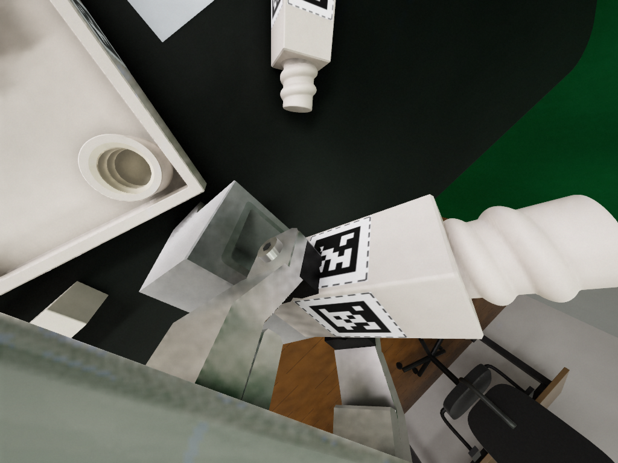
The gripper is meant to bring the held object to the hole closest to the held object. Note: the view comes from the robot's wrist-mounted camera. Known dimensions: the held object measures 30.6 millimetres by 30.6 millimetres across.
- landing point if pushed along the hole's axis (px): (283, 293)
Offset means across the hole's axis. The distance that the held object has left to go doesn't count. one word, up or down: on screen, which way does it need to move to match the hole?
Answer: up
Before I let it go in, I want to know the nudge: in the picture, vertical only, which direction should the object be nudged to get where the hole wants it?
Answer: Up
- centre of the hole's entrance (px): (268, 249)
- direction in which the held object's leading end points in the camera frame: [-0.78, 0.29, 0.56]
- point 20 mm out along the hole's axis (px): (298, 232)
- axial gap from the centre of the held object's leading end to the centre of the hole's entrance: 6.9 mm
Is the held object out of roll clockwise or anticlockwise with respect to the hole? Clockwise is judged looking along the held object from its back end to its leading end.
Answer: clockwise
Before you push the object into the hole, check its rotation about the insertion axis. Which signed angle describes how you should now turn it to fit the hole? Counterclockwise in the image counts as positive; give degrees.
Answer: +6°
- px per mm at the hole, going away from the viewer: 1.3
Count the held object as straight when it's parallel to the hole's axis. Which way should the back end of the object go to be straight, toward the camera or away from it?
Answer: Away from the camera, by 7°.
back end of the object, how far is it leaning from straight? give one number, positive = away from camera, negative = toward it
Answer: -7°
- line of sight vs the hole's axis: 51°
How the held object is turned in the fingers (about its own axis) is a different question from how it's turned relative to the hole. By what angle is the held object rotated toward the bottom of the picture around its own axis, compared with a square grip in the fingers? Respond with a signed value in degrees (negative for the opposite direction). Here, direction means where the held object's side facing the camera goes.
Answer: -1
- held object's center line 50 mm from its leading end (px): (410, 269)
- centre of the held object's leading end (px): (294, 289)
